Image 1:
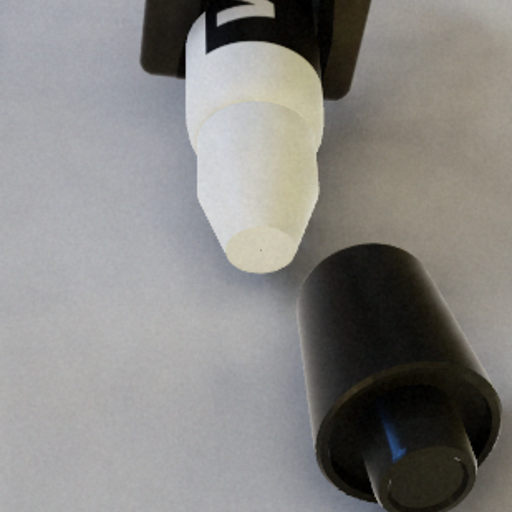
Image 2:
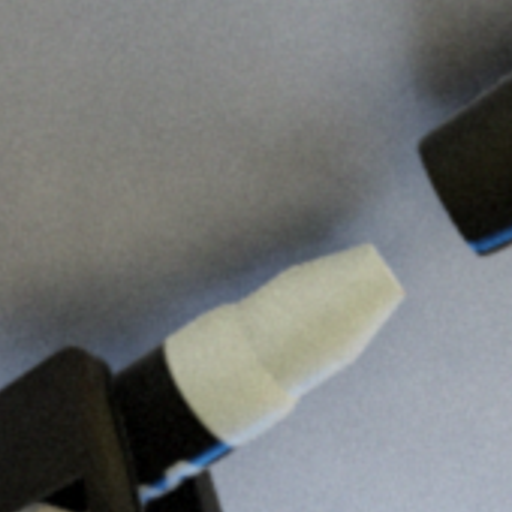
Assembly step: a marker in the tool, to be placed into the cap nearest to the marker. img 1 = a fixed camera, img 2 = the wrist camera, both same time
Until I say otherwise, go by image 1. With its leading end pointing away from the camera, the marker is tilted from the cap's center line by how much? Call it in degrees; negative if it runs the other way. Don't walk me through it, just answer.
10

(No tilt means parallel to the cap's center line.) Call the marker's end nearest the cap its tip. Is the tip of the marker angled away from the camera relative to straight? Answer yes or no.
yes

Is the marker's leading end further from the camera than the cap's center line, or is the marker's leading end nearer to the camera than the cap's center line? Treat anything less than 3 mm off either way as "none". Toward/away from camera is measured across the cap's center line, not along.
none

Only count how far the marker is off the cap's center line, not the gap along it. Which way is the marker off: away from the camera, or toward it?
toward

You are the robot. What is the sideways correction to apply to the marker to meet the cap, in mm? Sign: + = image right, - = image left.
+9.7 mm

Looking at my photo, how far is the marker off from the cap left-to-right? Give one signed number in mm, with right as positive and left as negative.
-9.7 mm
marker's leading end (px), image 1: (260, 250)
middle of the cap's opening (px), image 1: (365, 298)
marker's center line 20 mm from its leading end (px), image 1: (256, 136)
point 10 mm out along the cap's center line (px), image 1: (348, 248)
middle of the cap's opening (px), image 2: (453, 196)
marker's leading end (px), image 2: (387, 269)
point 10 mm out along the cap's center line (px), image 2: (378, 238)
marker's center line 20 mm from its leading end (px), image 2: (258, 356)
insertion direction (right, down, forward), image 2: [0.80, -0.48, -0.35]
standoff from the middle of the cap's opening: 13.2 mm
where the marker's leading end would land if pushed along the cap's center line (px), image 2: (478, 219)
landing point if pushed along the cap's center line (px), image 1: (277, 317)

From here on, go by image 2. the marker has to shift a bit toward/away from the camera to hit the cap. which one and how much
toward, 9.0 mm

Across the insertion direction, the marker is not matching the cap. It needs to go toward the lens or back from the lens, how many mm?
Toward the lens, 9.0 mm.
